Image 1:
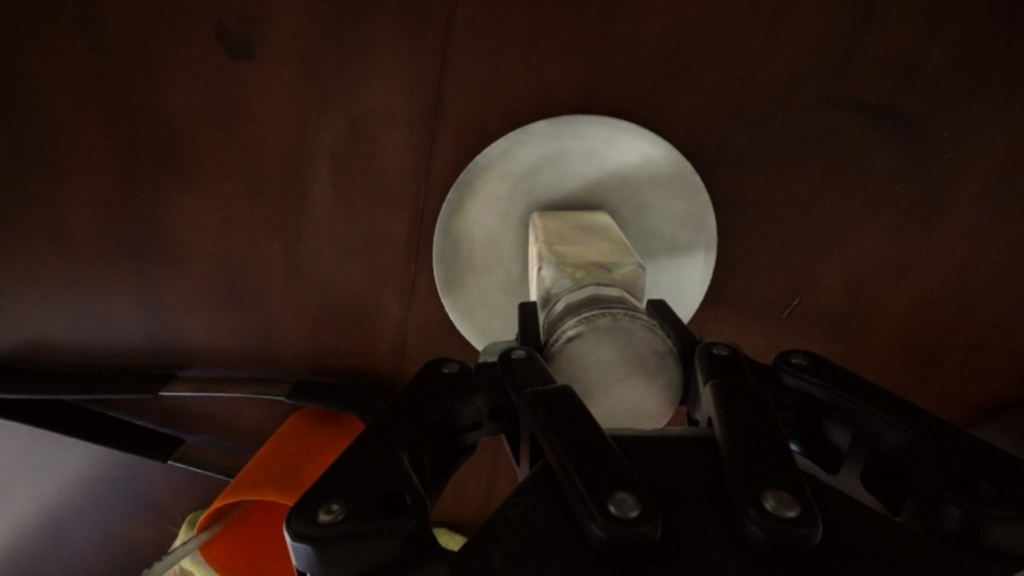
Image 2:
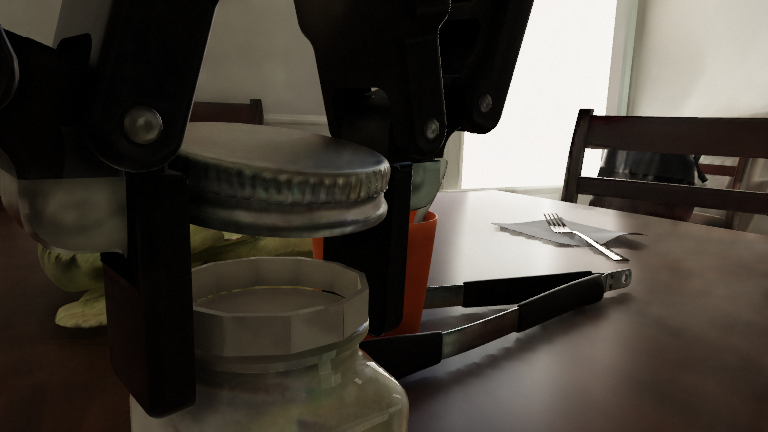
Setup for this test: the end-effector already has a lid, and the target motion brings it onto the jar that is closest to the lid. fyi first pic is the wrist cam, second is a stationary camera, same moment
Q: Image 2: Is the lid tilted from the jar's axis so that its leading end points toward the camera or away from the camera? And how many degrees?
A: 9 deg away
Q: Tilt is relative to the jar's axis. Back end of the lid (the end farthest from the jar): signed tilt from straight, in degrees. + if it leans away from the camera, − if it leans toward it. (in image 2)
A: -9°
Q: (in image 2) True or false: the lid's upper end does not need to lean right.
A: true
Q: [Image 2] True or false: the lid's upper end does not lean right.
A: false
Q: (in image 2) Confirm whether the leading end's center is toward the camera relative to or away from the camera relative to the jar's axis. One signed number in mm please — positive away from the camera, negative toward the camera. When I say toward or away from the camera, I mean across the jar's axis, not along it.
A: 0.4
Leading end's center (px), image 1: [606, 371]
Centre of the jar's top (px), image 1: [598, 343]
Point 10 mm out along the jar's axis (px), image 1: [603, 359]
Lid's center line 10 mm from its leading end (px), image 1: [612, 386]
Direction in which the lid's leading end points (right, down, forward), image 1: [0.01, -0.25, 0.97]
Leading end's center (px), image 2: [269, 196]
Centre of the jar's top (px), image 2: [269, 280]
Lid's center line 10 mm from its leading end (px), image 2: [274, 144]
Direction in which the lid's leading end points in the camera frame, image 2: [-0.16, 0.94, 0.29]
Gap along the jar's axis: 16.2 mm
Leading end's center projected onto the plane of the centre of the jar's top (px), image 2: [269, 280]
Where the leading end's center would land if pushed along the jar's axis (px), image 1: [597, 344]
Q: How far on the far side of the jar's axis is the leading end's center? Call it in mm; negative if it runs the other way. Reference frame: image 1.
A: 0.3
